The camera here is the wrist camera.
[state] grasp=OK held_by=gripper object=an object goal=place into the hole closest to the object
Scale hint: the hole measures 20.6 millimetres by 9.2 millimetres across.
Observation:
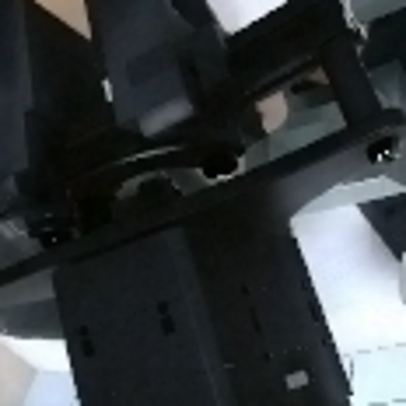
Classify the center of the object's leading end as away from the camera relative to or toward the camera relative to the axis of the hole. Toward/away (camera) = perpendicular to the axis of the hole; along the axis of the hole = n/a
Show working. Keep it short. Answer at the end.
Leading end at [267, 121], hole at [299, 142]
Gap along the axis ≈ 13.0 mm
Pushed straight in, it lands at [289, 133]
Its miss has a component of 13.0 px away from the camera
Scale that way ≈ 2.8 px/mm
Offset = 13.0 / 2.8 = 4.6 mm
=> away

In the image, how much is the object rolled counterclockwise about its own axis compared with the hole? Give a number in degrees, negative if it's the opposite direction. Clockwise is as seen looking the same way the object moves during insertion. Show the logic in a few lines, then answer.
Across its leading end, its midline runs from [252, 129] to [283, 112]
Matched to the hole, that would run from [251, 125] to [283, 116]
So it's rolled about 17° counterclockwise
=> 17

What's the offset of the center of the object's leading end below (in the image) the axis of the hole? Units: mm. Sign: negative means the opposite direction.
-0.7

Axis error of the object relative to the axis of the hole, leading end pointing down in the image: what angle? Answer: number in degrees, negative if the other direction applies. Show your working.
Leading end at [267, 121]
10 mm back along its center line: [249, 108]
If it were straight, that would be at [249, 110]
The difference has a component of 1.8 px up in the image
At about 3.65 px/mm, that's 1.8 / 3.65 = 0.5 mm
Its tail end leans asin(0.5 / 10) = 3° that way, so its leading end points down in the image
=> 3

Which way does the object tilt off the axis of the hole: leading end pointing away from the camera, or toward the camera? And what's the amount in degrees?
toward, 3°
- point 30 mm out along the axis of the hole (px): [245, 111]
